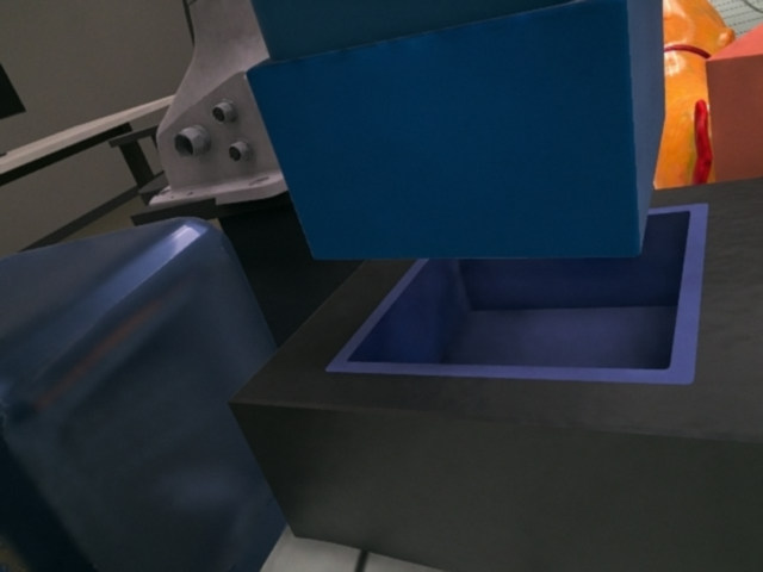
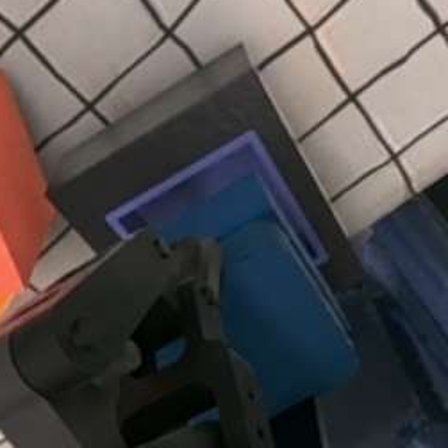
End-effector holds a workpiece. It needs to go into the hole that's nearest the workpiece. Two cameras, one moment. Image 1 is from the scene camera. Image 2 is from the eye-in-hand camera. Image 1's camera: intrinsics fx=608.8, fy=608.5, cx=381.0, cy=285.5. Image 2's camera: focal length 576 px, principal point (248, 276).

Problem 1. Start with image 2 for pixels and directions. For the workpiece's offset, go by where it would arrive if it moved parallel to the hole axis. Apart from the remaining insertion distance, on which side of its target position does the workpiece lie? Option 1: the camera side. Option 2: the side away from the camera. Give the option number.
2
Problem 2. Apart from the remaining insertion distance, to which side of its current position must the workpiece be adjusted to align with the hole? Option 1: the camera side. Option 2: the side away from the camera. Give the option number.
1
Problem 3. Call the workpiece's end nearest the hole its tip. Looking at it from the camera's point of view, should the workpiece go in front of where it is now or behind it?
front
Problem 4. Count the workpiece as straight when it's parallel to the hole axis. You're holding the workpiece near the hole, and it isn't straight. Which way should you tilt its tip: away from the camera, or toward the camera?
toward
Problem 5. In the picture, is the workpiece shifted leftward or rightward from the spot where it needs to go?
It's shifted rightward.
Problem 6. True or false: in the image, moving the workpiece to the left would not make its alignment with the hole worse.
True
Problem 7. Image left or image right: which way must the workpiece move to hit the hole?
Image left
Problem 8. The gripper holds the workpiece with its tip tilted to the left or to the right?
The tip is tilted to the left.
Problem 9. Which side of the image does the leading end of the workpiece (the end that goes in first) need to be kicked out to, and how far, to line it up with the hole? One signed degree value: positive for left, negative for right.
-2°
